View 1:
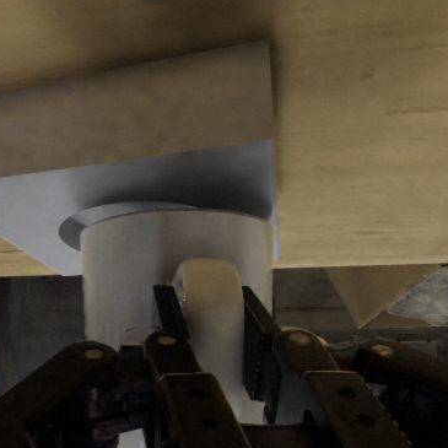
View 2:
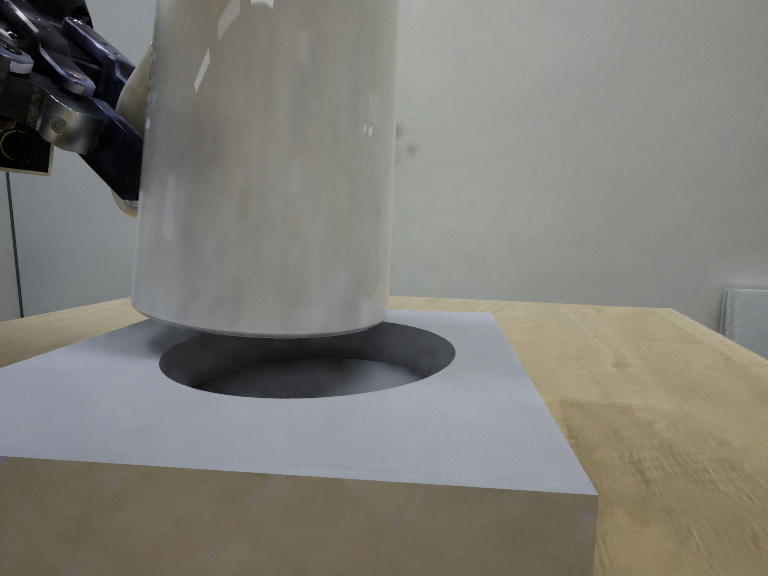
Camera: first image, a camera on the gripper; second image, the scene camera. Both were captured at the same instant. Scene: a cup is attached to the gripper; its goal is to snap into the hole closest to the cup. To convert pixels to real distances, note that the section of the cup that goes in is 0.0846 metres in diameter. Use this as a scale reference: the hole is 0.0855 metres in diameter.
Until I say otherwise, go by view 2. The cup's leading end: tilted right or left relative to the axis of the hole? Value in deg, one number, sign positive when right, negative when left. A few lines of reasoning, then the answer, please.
Leading end at (267, 305)
50 mm back along its center line: (276, 158)
If it were straight, that would be at (262, 158)
The difference has a component of 14.0 px right
At about 3.08 px/mm, that's 14.0 / 3.08 = 4.5 mm
Its back end leans asin(4.5 / 50) = 5° that way, so its leading end points left
So: -5

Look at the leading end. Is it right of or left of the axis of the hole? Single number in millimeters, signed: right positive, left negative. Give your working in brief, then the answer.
Leading end at (267, 305), hole at (313, 346)
Gap along the axis ≈ 8.8 mm
Pushed straight in, it lands at (268, 329)
Its miss has a component of 44.9 px left
Scale that way ≈ 3.1 px/mm
Offset = 44.9 / 3.1 = 14.5 mm
So: -14.5

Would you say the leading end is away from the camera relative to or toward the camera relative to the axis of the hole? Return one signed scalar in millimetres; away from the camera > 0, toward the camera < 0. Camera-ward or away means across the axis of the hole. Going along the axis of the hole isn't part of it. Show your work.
View 2: leading end at (267, 305), hole at (313, 346)
View 1: leading end at (175, 235), hole at (144, 236)
Let g be the gap along the axis, d the offset away from view 2's camera, and s the offset to the right in view 2
s ≈ -14.5 mm
In view 2 it looks 15.1 mm out along the axis: 0.97 g + 0.26 d + 0.01 s = 15.1
In view 1 it looks 13.7 mm across the axis (right is positive): 0.83 d + 0.55 s = 13.7
Solving: g = 8.7 mm, d = 26.1 mm
So: 26.1

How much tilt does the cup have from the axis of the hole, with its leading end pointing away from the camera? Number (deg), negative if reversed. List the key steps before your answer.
If it were straight, the cup would be seen about 80° from end-on
It's seen about 77° from end-on
Its back end leans 80 - 77 = 3° toward the camera, so its leading end points away from the camera
So: 3

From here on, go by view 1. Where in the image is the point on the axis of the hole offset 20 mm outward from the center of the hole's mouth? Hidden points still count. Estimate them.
(143, 275)

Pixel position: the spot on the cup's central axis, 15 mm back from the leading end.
(175, 268)

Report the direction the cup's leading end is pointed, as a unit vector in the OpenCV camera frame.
[-0.01, -0.99, 0.11]

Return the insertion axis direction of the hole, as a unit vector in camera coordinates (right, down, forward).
[0.01, -0.98, 0.21]

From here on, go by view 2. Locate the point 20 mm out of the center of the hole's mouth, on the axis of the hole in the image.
(312, 281)

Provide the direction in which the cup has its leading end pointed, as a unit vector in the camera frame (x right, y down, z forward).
[-0.10, 0.98, 0.16]

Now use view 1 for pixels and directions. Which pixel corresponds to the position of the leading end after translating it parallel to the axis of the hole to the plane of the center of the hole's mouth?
(175, 216)

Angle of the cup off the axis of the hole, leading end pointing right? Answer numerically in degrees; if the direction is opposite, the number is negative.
-1
